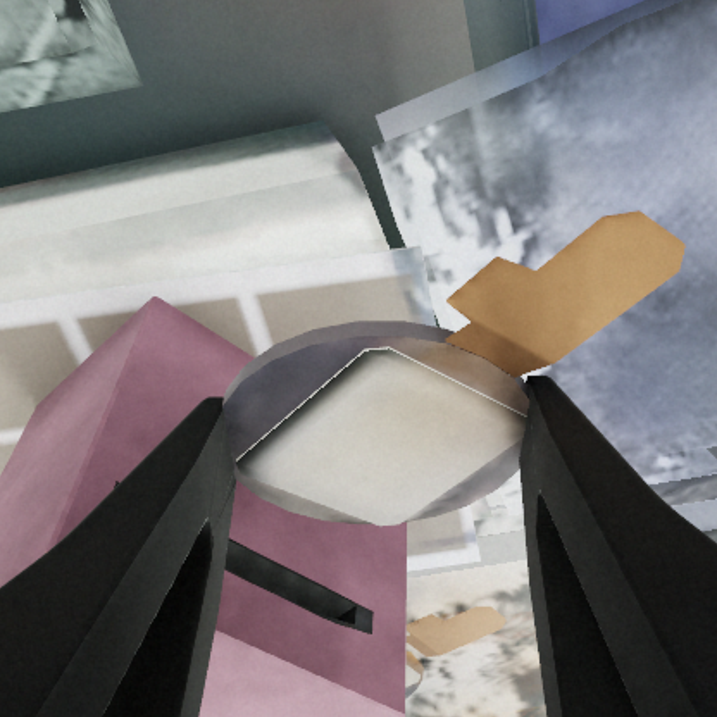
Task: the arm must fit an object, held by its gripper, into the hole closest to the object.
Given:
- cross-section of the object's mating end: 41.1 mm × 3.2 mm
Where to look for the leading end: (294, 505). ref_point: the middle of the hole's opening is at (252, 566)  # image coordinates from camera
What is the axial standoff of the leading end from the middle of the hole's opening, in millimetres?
16.8 mm

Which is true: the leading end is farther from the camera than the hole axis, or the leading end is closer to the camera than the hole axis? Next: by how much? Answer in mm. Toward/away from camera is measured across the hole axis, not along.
closer, 4.6 mm

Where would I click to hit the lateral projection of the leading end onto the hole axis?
(325, 513)

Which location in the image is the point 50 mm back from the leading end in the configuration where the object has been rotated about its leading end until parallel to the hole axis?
(556, 308)

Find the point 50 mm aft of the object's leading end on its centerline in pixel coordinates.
(526, 319)

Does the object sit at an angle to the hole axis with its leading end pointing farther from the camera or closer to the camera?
farther

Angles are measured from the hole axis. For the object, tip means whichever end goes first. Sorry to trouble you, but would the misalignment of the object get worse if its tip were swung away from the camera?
Yes

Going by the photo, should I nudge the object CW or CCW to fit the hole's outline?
Nudge it 5° CW.

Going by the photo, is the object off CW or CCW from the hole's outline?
It's off 5° CCW.

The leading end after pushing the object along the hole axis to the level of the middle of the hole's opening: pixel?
(220, 560)

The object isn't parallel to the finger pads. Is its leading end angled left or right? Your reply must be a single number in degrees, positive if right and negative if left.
-36
